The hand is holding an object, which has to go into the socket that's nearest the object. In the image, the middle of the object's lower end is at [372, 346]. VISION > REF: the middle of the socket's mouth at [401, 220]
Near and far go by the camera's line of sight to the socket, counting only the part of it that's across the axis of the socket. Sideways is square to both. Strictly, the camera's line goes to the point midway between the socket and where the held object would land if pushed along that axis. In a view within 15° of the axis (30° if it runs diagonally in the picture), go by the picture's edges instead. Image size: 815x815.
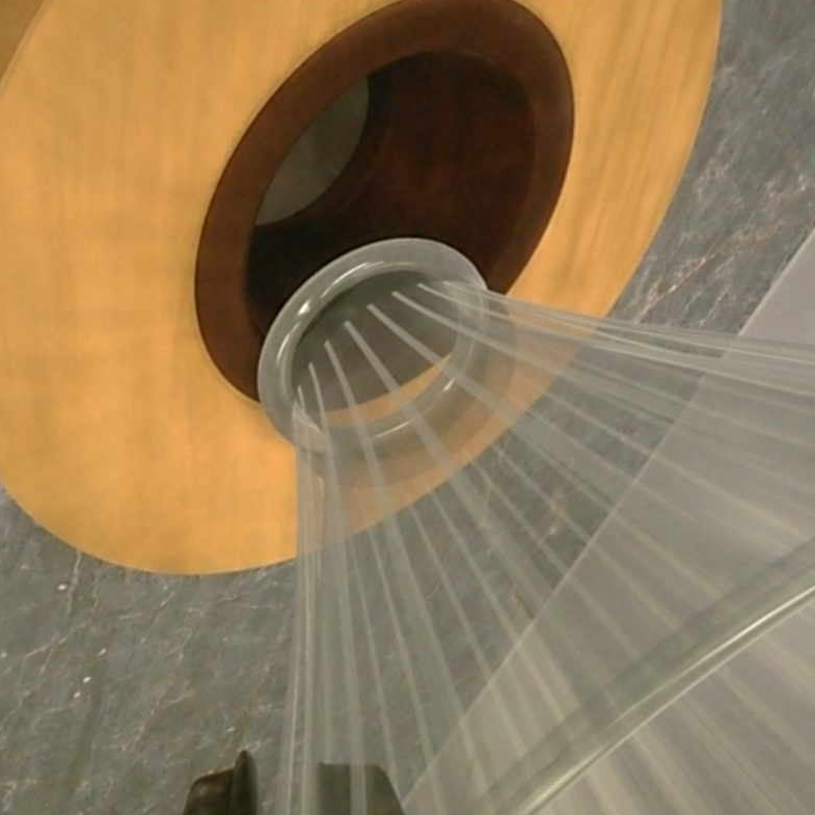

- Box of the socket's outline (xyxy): [251, 50, 535, 368]
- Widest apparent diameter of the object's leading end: 254 px
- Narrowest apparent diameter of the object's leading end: 179 px
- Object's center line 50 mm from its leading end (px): [601, 628]
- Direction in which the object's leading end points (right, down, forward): [-0.39, -0.51, 0.77]
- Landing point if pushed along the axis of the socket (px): [349, 325]
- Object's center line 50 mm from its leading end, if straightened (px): [665, 610]
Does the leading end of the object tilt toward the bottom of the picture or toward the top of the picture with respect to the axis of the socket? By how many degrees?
Up, 6 degrees
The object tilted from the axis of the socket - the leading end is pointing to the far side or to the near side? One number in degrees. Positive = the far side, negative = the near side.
+9
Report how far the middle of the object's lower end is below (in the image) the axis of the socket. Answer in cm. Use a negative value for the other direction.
+1.51
